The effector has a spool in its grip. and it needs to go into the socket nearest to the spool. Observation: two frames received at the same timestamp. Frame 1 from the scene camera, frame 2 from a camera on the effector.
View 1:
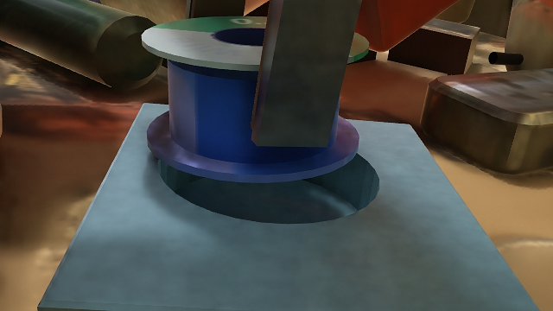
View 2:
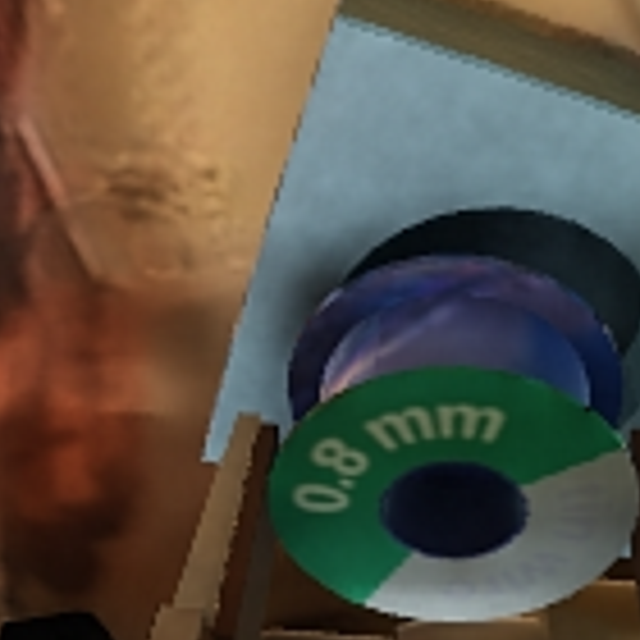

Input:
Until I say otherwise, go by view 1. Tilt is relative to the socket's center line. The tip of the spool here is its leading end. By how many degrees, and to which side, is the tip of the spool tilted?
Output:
3° to the right

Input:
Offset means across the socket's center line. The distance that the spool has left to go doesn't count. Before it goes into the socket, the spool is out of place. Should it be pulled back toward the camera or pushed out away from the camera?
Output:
Pulled back

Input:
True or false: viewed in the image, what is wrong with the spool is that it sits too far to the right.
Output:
False
